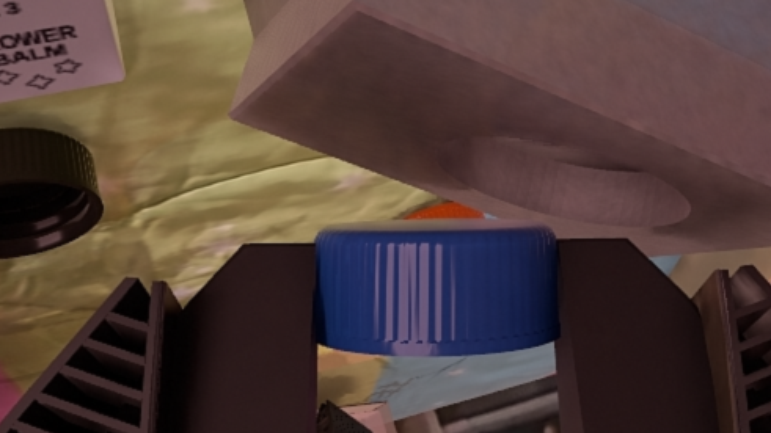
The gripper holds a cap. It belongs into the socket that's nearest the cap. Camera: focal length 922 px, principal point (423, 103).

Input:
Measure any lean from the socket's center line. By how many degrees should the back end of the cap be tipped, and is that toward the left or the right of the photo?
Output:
15°, toward the left.
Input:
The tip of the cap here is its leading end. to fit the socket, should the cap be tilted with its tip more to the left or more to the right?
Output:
right
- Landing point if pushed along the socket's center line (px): (451, 159)
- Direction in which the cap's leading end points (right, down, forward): [-0.02, -1.00, 0.08]
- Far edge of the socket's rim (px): (545, 214)
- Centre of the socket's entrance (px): (558, 185)
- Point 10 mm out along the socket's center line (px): (542, 259)
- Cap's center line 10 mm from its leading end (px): (435, 301)
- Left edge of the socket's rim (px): (434, 155)
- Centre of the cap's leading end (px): (434, 223)
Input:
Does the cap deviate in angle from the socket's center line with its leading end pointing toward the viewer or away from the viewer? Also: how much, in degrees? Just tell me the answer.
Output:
Toward, 15 degrees
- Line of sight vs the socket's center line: 74 degrees
